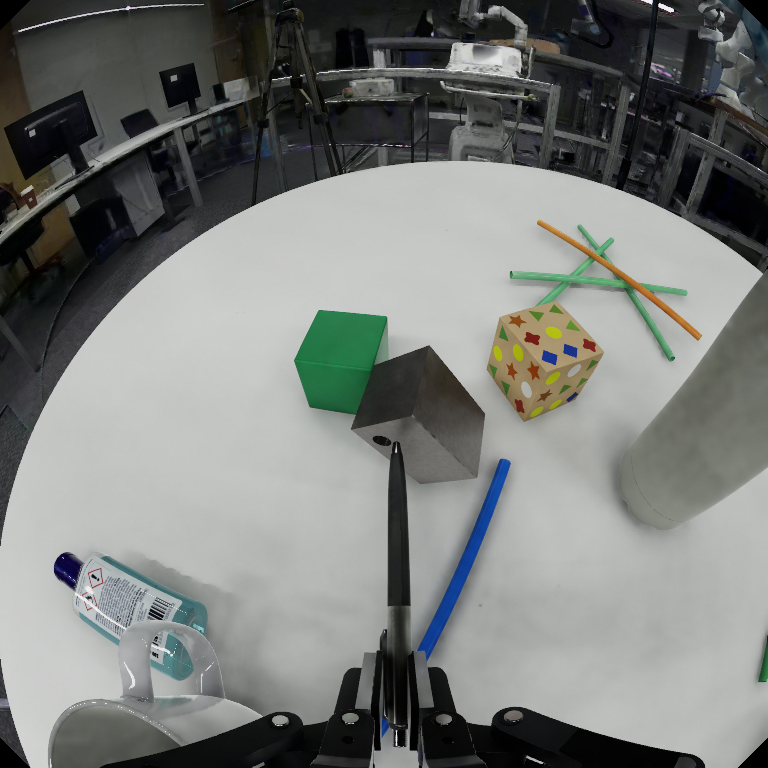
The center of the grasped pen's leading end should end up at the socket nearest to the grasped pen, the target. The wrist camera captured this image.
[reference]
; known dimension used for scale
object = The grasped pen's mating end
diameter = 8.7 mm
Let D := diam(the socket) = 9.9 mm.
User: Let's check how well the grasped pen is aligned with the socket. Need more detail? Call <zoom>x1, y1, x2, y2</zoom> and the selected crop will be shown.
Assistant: <zoom>350, 390, 450, 490</zoom>
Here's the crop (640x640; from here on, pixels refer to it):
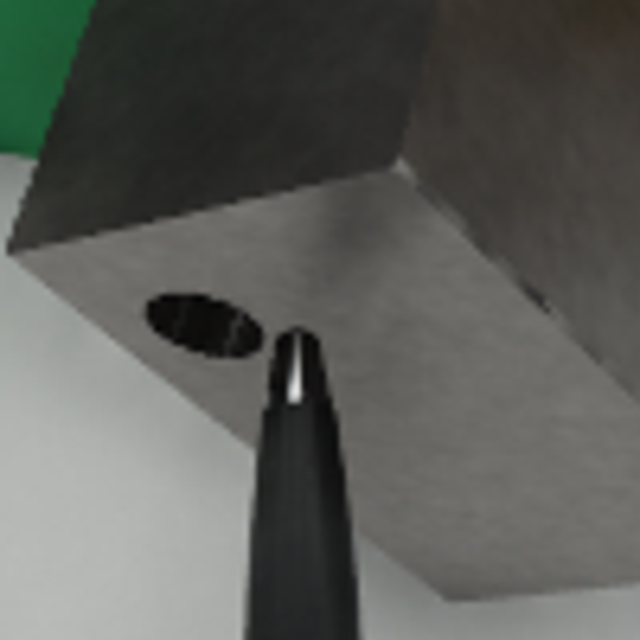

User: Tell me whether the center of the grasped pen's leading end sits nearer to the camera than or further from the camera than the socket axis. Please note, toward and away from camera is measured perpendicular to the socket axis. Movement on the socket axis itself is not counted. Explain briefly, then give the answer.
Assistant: Leading end at (297, 336), socket at (204, 326)
Gap along the axis ≈ 3.4 mm
Pushed straight in, it lands at (307, 299)
Its miss has a component of 53.9 px nearer to the camera
Scale that way ≈ 6.14 px/mm
Offset = 53.9 / 6.14 = 8.8 mm
Answer: nearer

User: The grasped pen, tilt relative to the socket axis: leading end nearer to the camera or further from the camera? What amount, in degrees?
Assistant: further, 5 degrees

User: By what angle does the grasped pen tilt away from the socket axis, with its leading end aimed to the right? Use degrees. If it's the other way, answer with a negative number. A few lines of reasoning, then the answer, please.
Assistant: Leading end at (297, 336)
20 mm back along its center line: (301, 574)
If it were straight, that would be at (231, 574)
The difference has a component of 67.2 px to the right
At about 14.13 px/mm, that's 67.2 / 14.13 = 4.8 mm
Its tail end leans asin(4.8 / 20) = 14° that way, so its leading end points to the left
Answer: -14

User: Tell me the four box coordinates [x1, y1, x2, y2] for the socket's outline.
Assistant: [144, 292, 264, 358]

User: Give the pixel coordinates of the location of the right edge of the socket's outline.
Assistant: (264, 343)

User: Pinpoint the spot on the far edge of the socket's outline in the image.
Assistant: (197, 353)

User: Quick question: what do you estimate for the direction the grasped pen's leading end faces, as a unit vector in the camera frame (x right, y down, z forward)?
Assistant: [0.00, -0.75, 0.66]
